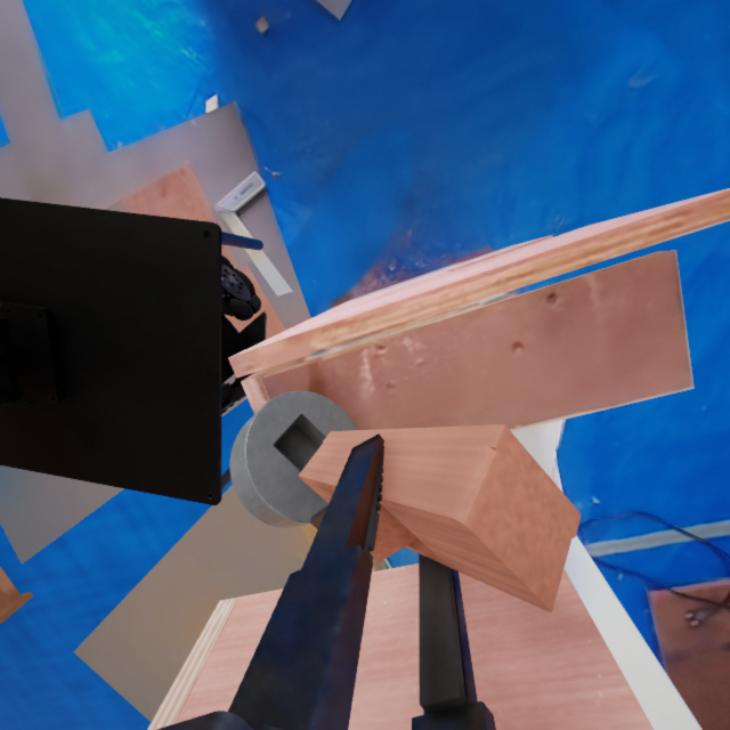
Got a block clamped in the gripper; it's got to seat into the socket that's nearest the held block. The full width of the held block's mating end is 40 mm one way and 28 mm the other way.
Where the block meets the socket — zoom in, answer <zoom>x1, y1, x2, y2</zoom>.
<zoom>200, 240, 590, 630</zoom>
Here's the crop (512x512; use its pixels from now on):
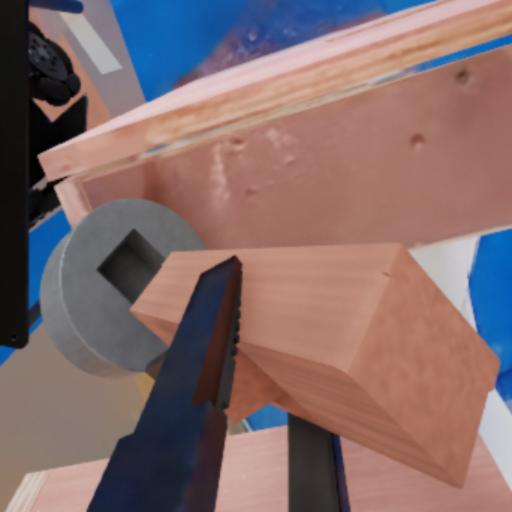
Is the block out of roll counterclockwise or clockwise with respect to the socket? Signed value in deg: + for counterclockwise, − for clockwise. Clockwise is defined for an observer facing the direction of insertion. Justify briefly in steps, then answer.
Across its leading end, its midline runs from (163, 341) to (204, 282)
Matched to the socket, that would run from (162, 339) to (206, 284)
So it's rolled about 4° counterclockwise
Answer: 4
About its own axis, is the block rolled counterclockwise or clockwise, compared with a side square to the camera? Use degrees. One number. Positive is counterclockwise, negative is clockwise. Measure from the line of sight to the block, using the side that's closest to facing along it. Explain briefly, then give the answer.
Across its leading end, its midline runs from (163, 341) to (204, 282)
Square to the camera, that would run from (177, 348) to (192, 275)
So it's rolled about 26° clockwise
Answer: -26
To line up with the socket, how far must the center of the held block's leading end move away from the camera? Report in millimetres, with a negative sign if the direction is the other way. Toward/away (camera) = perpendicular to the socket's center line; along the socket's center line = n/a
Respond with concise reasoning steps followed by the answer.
Leading end at (185, 310), socket at (146, 277)
Gap along the axis ≈ 35.8 mm
Pushed straight in, it lands at (144, 327)
Its miss has a component of 22.0 px closer to the camera
Scale that way ≈ 1.93 px/mm
Offset = 22.0 / 1.93 = 11.4 mm
Answer: 11.4
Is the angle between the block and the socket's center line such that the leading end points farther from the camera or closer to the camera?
farther
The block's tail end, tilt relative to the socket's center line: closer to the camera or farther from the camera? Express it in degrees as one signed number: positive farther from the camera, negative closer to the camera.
-12
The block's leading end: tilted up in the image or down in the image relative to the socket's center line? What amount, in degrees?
up, 13°
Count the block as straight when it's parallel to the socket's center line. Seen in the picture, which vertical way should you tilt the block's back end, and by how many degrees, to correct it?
Up, 13°
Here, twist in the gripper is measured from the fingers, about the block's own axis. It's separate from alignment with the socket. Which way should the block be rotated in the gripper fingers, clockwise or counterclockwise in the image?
Clockwise
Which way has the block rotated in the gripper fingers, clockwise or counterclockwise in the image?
Counterclockwise
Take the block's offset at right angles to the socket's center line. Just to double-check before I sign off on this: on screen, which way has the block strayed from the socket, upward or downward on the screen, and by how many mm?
Downward, 20.3 mm
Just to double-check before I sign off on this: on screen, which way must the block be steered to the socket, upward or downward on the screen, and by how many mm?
Upward, 20.3 mm
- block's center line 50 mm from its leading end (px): (258, 326)
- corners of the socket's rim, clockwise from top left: (133, 227), (191, 284), (160, 331), (96, 269)
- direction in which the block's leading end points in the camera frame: [-0.51, 0.18, 0.84]
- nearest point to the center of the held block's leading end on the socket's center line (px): (184, 254)
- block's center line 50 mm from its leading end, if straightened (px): (265, 277)
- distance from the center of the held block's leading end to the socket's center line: 23.3 mm
